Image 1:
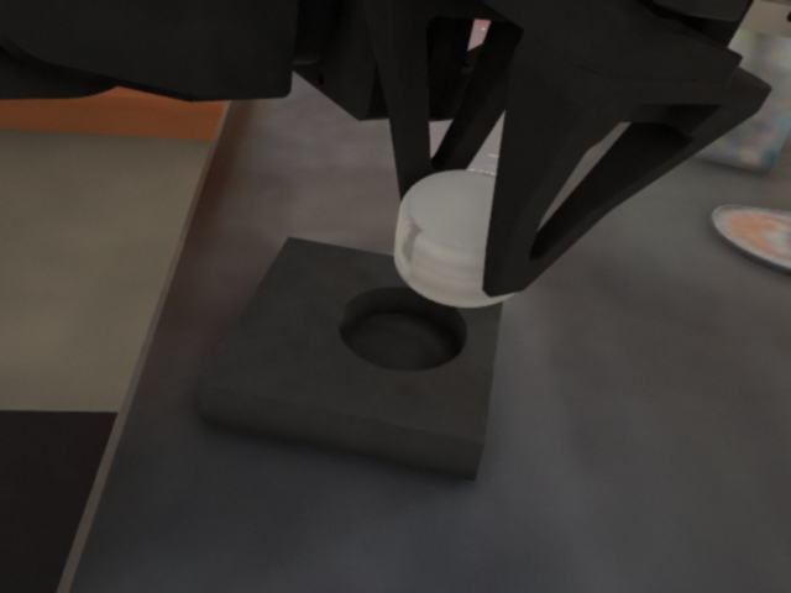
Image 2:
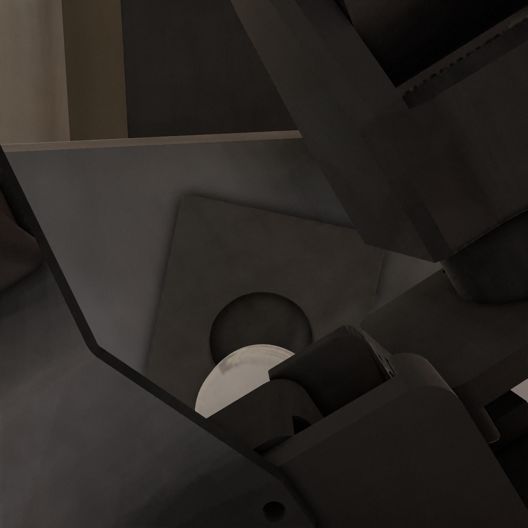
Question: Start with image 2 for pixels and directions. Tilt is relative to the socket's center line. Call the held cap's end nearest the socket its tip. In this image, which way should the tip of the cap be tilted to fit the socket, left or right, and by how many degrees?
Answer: Left, 9 degrees
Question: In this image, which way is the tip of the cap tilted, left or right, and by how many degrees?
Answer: Right, 9 degrees
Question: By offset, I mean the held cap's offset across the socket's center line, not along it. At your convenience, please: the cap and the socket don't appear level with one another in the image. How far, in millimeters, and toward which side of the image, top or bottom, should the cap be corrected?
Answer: Toward the top, 15.5 mm
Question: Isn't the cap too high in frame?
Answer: No
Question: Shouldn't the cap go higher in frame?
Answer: Yes
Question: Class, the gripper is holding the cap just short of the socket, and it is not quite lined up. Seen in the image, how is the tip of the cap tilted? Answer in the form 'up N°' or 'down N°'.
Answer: down 3°
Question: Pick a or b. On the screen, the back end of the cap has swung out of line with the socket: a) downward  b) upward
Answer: b
